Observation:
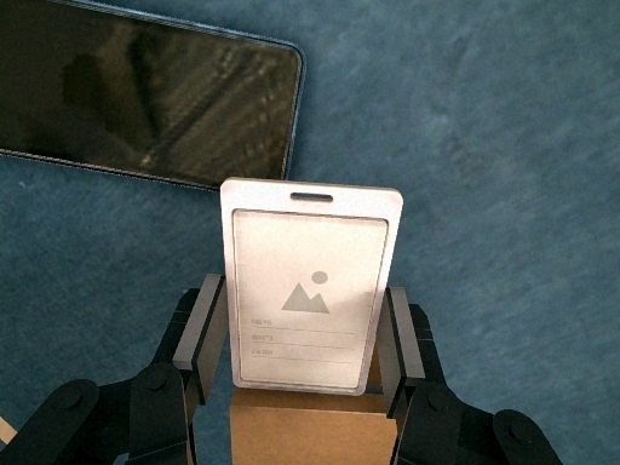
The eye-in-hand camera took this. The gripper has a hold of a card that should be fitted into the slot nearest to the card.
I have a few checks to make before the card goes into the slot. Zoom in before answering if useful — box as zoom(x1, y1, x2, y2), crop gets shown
zoom(150, 90, 510, 450)
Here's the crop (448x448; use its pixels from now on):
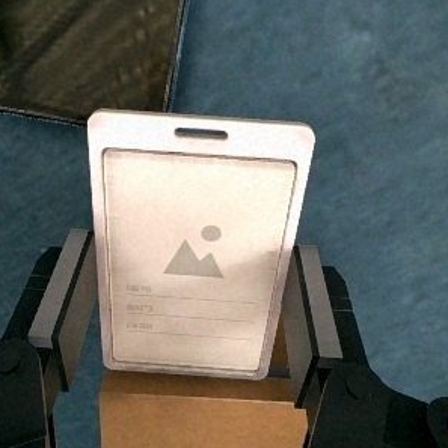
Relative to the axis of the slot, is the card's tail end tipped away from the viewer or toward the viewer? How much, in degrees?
9° toward
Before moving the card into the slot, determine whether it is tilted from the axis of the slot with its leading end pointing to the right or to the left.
Left
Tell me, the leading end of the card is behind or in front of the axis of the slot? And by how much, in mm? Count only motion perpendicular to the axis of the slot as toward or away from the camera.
3.3 mm in front
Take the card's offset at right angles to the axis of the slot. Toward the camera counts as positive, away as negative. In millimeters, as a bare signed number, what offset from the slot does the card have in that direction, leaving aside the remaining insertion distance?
3.3
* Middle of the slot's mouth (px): (218,369)
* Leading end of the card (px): (185,370)
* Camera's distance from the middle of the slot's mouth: 17.5 cm
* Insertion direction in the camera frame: [-0.04, 0.93, 0.35]
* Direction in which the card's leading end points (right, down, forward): [-0.06, 0.87, 0.50]
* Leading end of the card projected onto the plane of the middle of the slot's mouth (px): (185,374)
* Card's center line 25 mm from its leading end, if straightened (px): (187,309)
